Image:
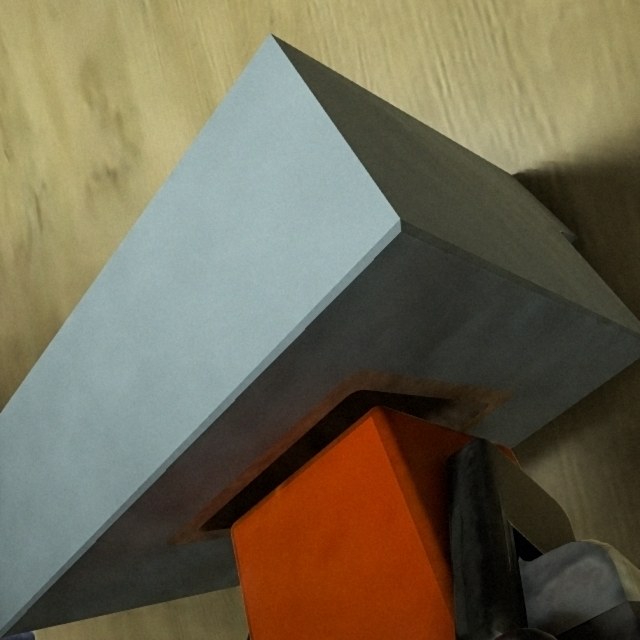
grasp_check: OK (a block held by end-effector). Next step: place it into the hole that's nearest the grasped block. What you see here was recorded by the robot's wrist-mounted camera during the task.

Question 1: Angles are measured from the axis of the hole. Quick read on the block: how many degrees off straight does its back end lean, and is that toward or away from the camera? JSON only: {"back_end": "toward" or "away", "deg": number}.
{"back_end": "toward", "deg": 9}

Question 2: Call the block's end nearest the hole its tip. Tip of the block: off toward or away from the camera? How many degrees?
Away, 9°

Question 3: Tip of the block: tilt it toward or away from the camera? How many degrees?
Toward, 9°

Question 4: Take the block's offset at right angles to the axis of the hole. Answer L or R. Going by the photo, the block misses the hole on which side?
R

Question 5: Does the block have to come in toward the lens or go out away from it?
in

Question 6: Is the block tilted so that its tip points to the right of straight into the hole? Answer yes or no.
yes

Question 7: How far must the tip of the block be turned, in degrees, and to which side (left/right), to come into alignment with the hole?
6 degrees, left
